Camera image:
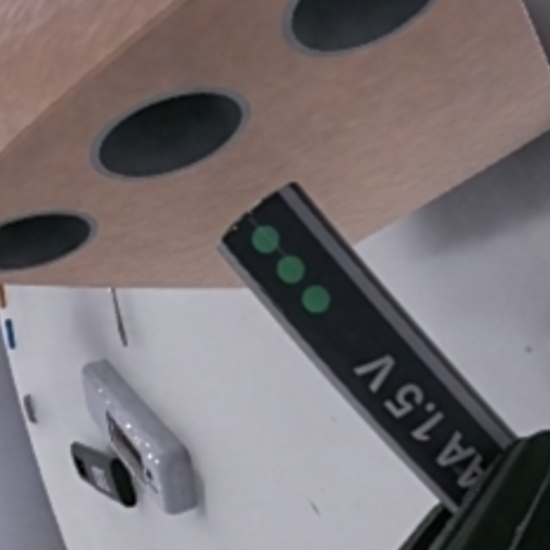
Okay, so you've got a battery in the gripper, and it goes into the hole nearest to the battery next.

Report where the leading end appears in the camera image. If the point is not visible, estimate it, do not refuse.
[253, 211]
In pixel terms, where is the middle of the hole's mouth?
[171, 137]
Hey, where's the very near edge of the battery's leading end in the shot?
[255, 200]
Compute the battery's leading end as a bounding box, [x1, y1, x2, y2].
[212, 177, 294, 244]
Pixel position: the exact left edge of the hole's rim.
[101, 164]
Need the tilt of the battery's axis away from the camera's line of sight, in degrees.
83
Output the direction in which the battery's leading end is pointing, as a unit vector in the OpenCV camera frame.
[-0.65, -0.75, 0.12]
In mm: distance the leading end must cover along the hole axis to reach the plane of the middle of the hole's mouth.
11.5 mm
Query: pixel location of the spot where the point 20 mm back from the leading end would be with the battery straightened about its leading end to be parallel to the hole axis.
[337, 401]
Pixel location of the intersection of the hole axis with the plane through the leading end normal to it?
[207, 234]
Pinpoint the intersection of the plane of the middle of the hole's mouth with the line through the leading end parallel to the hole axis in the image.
[214, 114]
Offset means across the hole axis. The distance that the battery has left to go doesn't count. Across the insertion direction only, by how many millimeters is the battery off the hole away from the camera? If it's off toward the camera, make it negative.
-1.4 mm
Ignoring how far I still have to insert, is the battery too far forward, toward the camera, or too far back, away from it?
It's too far forward.
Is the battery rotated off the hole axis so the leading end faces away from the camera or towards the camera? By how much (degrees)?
11° towards
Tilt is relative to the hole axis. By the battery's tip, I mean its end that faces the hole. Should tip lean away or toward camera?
away
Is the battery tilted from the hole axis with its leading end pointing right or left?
Left
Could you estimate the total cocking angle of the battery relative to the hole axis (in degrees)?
20
